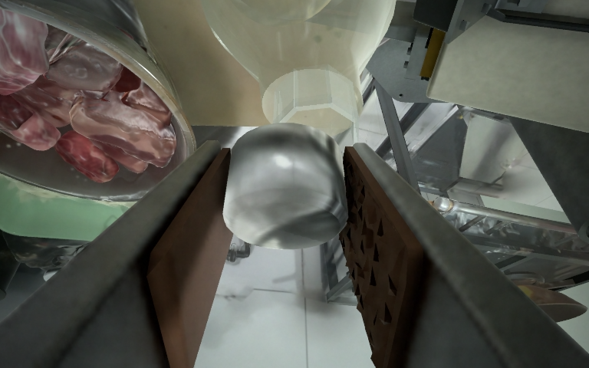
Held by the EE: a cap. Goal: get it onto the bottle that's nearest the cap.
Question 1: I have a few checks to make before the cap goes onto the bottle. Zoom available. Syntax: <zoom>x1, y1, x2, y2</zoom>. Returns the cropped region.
<zoom>190, 50, 430, 290</zoom>
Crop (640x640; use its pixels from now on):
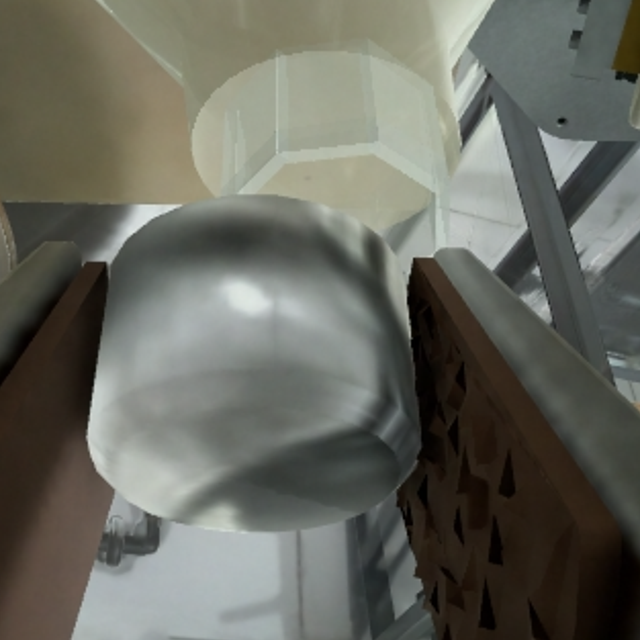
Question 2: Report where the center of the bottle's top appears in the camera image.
[338, 234]
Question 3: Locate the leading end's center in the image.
[257, 298]
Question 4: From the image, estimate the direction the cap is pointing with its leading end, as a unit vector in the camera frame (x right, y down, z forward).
[0.00, -0.84, 0.55]
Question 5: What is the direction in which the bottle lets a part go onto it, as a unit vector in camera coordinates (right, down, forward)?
[-0.01, -0.81, 0.59]
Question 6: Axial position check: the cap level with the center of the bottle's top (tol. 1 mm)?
No
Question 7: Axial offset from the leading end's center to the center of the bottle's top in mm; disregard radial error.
6.4 mm
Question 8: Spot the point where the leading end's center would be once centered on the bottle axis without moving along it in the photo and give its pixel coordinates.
[342, 280]
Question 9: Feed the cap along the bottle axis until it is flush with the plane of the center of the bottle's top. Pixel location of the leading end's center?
[257, 252]
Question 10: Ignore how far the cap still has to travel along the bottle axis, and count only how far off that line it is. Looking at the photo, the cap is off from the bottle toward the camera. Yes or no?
No
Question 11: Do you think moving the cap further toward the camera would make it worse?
No
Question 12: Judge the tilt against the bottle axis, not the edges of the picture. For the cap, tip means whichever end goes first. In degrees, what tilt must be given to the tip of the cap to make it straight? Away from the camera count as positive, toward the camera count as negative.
+3°
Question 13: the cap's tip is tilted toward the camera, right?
yes
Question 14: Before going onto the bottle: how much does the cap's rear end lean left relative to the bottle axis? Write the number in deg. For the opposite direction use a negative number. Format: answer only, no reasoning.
1
